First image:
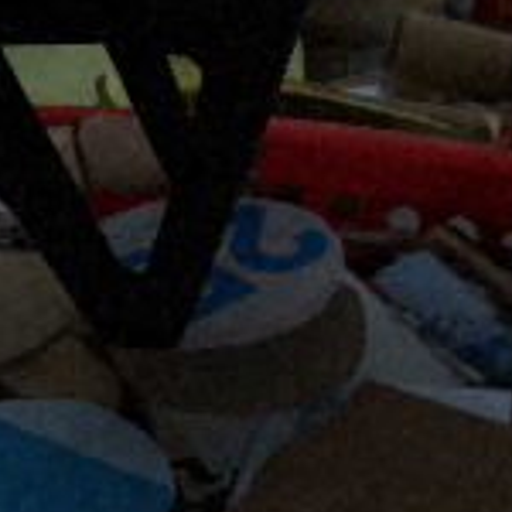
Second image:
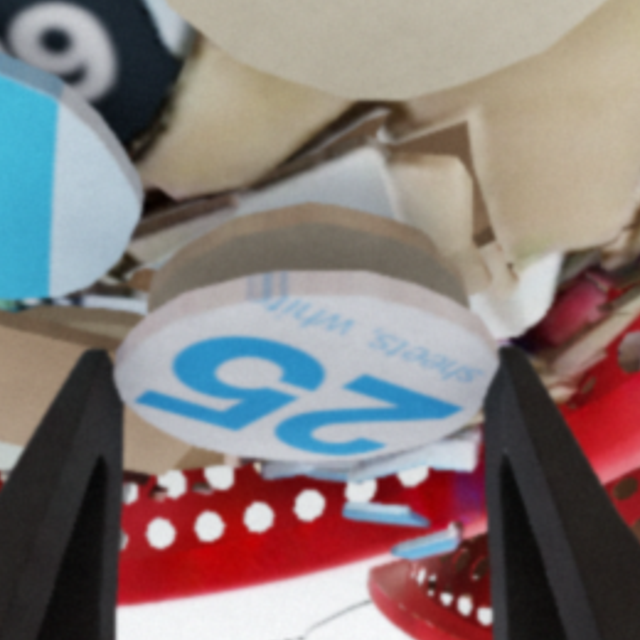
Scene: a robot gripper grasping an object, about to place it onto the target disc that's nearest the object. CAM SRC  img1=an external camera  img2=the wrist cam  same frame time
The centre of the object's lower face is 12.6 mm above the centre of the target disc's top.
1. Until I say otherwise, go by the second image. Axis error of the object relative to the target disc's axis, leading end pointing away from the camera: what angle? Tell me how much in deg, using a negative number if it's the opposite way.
-1

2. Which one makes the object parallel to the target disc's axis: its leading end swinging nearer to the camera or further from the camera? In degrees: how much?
further, 1°

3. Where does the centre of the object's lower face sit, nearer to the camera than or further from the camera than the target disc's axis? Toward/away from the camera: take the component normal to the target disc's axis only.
nearer

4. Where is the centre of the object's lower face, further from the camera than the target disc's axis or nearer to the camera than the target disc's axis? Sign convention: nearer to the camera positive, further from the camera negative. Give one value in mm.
7
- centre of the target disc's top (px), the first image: (237, 322)
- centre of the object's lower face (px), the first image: (203, 270)
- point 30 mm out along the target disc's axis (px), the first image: (232, 194)
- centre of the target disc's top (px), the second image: (307, 329)
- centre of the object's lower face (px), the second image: (306, 375)
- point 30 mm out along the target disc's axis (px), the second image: (309, 495)
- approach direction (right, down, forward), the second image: [0.00, -0.83, 0.55]
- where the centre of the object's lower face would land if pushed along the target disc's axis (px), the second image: (306, 307)
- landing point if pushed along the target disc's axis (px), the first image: (206, 321)
